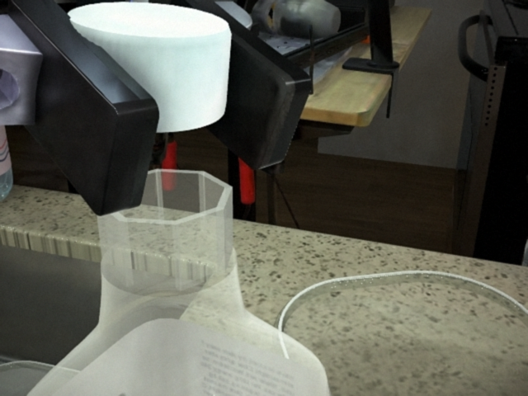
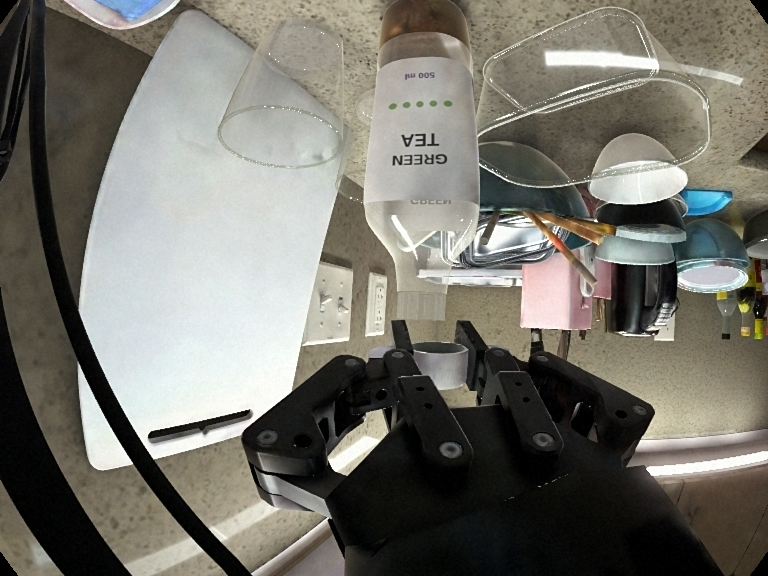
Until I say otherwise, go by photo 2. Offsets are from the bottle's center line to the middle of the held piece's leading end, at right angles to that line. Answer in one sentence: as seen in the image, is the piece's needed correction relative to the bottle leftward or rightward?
Its needed correction is leftward.
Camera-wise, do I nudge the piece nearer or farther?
farther
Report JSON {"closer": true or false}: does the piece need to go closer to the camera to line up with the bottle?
{"closer": false}
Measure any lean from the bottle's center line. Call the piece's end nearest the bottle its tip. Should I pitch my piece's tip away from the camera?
Yes.
